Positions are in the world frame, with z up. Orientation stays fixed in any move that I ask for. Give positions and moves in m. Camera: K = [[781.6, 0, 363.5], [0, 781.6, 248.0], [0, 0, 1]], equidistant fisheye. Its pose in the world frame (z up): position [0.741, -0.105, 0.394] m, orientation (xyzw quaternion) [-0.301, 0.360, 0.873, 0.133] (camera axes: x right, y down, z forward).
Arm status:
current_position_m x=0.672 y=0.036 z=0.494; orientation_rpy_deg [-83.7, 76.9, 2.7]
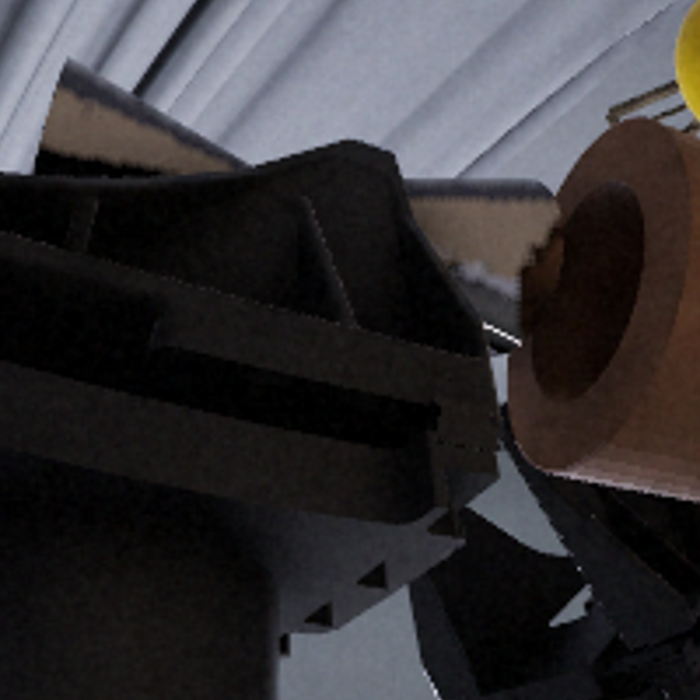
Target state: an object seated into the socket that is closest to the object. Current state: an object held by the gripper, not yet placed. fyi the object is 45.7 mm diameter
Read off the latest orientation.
[-83.7, 76.9, 2.7]

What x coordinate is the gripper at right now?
0.672 m
